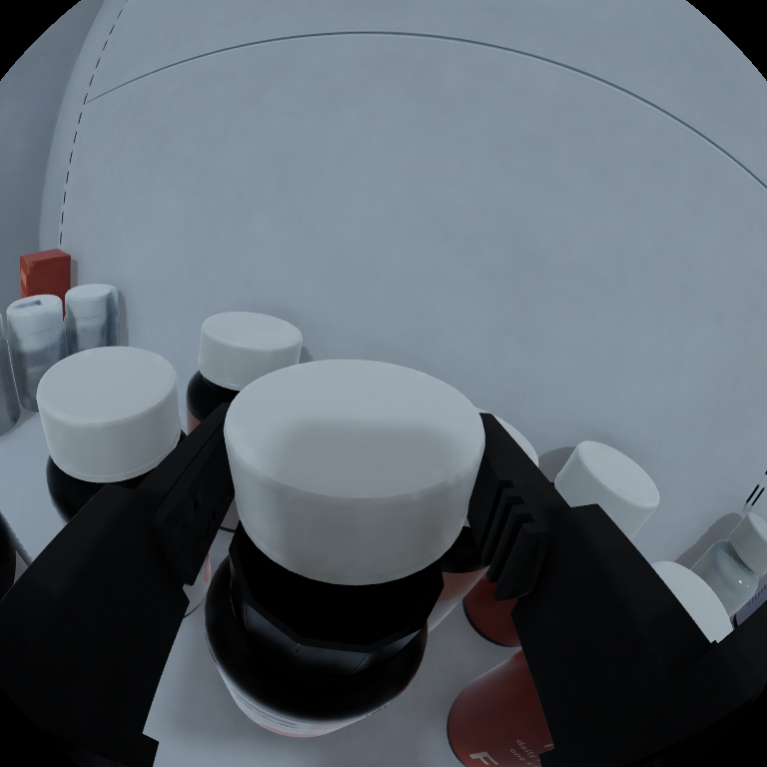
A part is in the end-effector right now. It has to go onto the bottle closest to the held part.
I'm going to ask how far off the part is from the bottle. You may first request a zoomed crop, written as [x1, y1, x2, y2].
[170, 320, 590, 740]
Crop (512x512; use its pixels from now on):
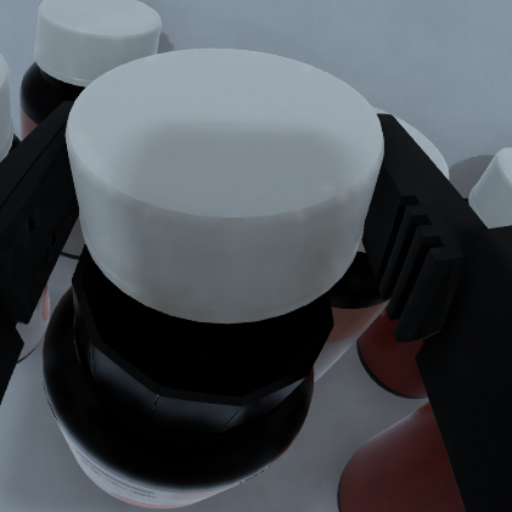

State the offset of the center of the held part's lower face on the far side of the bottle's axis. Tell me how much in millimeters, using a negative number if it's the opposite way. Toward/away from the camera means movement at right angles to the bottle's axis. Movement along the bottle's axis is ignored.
13

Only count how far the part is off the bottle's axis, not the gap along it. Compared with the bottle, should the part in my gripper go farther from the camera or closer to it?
It should go closer to the camera.
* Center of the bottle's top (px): x=208, y=283
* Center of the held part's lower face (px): x=222, y=202
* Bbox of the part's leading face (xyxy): [81, 127, 361, 323]
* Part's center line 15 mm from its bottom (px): x=225, y=128
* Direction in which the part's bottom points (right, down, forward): [-0.08, 0.90, 0.42]
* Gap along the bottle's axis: 6 mm
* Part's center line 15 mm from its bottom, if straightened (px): x=244, y=131
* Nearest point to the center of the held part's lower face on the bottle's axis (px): x=216, y=260
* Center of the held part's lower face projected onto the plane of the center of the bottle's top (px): x=215, y=225
